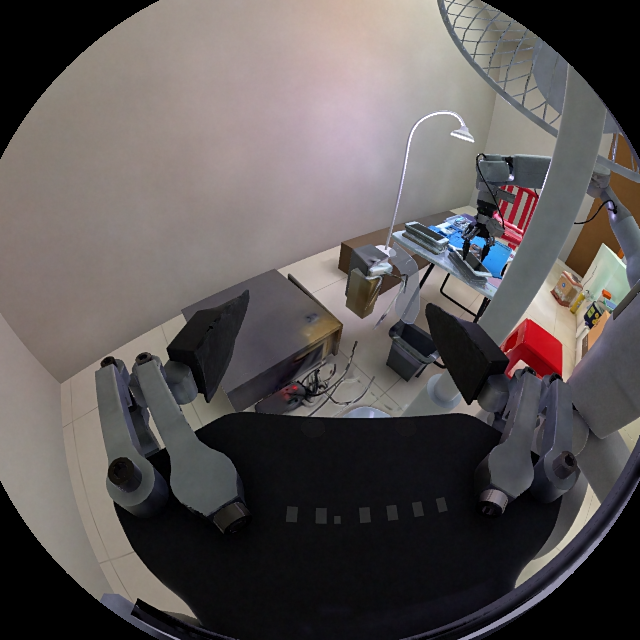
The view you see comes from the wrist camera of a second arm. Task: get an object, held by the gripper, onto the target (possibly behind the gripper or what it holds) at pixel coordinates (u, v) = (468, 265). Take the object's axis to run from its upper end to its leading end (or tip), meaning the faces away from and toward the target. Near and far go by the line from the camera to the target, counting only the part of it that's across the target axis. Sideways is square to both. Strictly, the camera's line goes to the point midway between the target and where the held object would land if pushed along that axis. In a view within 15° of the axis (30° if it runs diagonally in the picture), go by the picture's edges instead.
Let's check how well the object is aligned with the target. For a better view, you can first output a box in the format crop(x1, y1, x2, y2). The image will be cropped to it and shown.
crop(420, 220, 520, 320)
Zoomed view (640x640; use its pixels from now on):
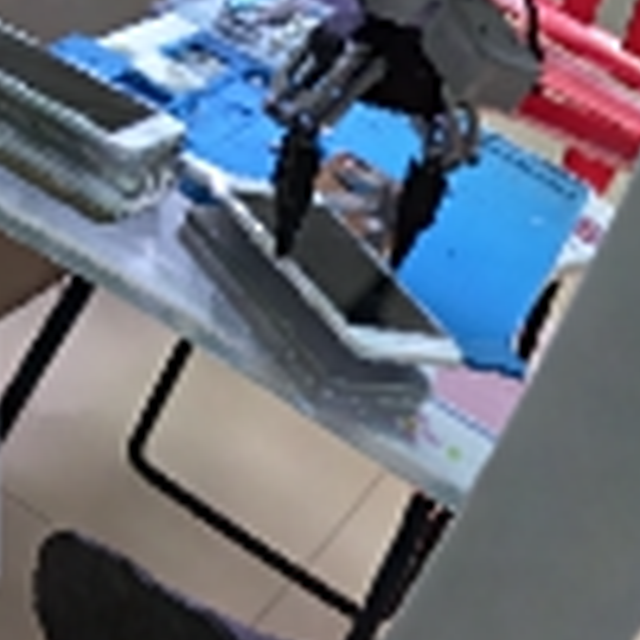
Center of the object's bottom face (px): (330, 271)
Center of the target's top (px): (310, 289)
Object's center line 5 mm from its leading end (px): (334, 263)
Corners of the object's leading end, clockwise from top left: (200, 182), (308, 198), (465, 371), (355, 359)
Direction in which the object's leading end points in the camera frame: [-0.07, 0.70, 0.71]
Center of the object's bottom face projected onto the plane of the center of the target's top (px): (320, 293)
